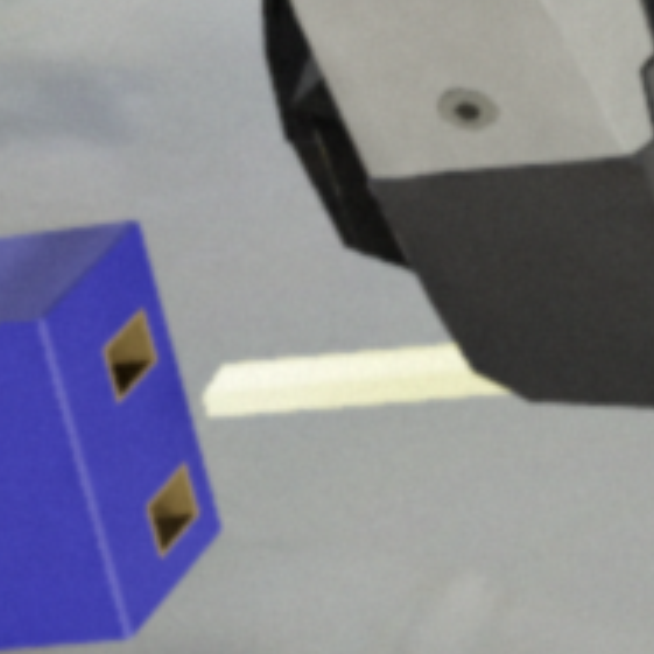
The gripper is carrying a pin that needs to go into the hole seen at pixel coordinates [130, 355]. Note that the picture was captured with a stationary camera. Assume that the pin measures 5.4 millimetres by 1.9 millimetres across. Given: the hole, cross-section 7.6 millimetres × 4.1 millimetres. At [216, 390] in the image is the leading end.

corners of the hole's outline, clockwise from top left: [141, 313], [153, 359], [119, 397], [106, 350]
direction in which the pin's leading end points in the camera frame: [-0.86, 0.05, 0.51]
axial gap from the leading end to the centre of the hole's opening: 2.5 mm
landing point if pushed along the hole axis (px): [188, 393]

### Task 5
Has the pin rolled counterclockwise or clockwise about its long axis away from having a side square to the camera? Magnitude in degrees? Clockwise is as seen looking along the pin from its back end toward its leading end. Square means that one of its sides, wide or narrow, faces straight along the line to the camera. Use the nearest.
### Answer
27 degrees counterclockwise

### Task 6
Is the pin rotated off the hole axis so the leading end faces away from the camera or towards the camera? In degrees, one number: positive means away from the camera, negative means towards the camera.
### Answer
-1

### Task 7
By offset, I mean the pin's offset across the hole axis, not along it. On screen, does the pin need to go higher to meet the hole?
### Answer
Yes

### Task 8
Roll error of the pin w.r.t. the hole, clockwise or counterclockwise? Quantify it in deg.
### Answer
6 degrees counterclockwise

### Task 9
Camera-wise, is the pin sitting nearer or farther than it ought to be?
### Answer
farther
